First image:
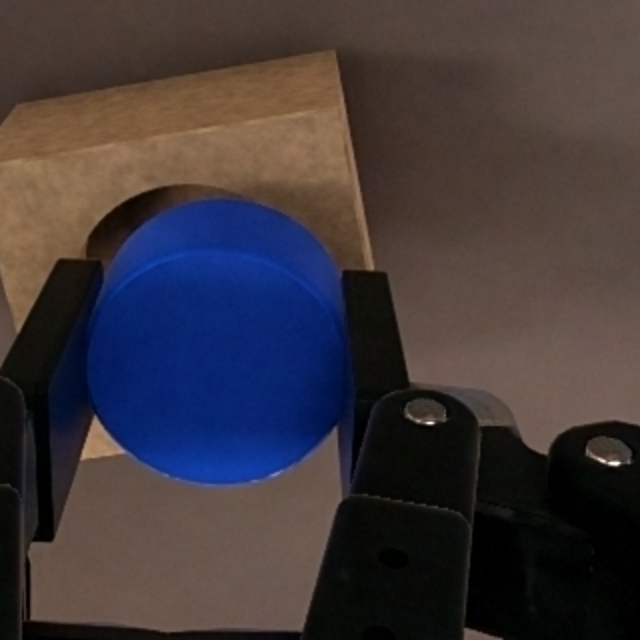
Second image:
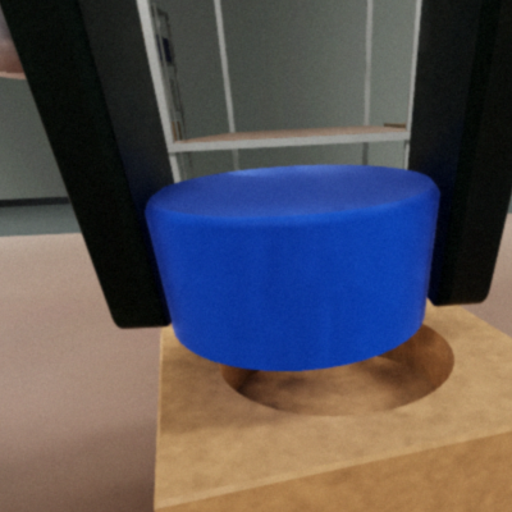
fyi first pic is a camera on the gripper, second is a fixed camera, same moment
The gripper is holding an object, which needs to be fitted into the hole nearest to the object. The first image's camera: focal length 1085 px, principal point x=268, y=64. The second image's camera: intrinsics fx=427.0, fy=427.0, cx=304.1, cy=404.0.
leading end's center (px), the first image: x=224, y=313
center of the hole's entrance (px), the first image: x=192, y=293
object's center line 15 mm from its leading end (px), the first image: x=217, y=364
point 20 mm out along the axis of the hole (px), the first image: x=178, y=362
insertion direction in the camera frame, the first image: [0.03, -0.30, 0.95]
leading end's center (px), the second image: x=298, y=306
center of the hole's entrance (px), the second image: x=334, y=349
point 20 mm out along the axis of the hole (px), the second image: x=333, y=223
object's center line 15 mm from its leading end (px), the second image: x=291, y=200
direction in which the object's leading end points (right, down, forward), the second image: [0.05, 0.81, 0.59]
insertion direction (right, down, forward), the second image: [0.05, 0.83, 0.55]
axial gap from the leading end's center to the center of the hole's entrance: 8.6 mm
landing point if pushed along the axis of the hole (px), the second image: x=301, y=356
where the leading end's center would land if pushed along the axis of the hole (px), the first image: x=227, y=285

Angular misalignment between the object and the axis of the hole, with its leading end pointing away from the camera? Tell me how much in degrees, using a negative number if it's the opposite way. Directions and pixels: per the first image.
2

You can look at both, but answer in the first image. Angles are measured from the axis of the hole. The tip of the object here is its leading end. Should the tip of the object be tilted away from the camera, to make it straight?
No

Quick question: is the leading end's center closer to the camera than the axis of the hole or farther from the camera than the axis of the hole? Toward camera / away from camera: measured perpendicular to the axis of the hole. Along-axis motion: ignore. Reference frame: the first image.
closer

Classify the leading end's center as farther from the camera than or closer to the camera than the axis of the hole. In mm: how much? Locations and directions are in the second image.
closer, 2.0 mm
